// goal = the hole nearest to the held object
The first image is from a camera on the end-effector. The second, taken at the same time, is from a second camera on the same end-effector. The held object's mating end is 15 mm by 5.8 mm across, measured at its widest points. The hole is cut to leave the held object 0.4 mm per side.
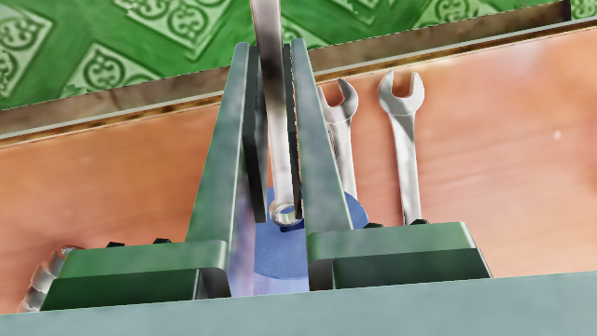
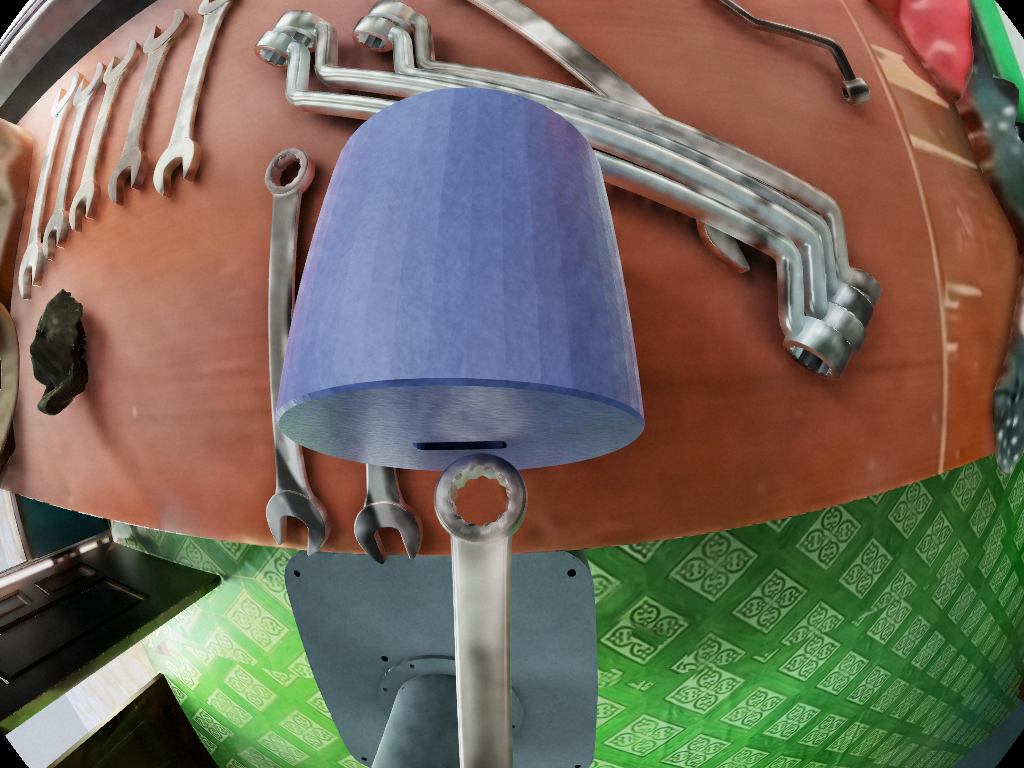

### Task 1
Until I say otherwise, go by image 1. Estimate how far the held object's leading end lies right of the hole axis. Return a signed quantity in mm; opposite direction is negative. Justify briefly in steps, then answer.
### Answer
Leading end at (288, 222), hole at (297, 224)
Gap along the axis ≈ 1.7 mm
Pushed straight in, it lands at (289, 225)
Its miss has a component of 8.2 px left
Scale that way ≈ 2.35 px/mm
Offset = 8.2 / 2.35 = 3.5 mm
So: -3.5
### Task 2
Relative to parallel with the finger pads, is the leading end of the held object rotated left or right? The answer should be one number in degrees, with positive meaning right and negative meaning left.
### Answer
0
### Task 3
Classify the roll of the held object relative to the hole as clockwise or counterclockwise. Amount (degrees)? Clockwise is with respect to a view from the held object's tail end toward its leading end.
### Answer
2° clockwise
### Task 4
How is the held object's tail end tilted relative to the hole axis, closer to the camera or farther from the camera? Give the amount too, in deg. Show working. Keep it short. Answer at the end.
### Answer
Leading end at (288, 222)
50 mm back along its center line: (278, 130)
If it were straight, that would be at (276, 120)
The difference has a component of 9.0 px closer to the camera
At about 1.43 px/mm, that's 9.0 / 1.43 = 6.3 mm
Its tail end leans asin(6.3 / 50) = 7° that way, so its leading end points farther from the camera
So: 7° closer
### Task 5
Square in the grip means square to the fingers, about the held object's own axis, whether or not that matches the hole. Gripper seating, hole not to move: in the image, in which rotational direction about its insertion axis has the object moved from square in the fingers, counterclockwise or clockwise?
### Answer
Counterclockwise
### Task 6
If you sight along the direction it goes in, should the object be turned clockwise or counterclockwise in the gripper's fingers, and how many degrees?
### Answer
Clockwise, 9 degrees
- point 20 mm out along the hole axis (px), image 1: (293, 187)
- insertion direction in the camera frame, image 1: [0.08, 0.81, 0.58]
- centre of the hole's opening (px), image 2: (459, 445)
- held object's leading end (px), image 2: (480, 455)
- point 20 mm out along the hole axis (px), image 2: (460, 566)
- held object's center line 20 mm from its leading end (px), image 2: (482, 577)
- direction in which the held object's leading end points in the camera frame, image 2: [-0.03, -0.89, 0.46]
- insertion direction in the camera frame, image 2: [-0.02, -0.94, 0.34]
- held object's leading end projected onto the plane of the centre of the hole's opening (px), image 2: (480, 445)
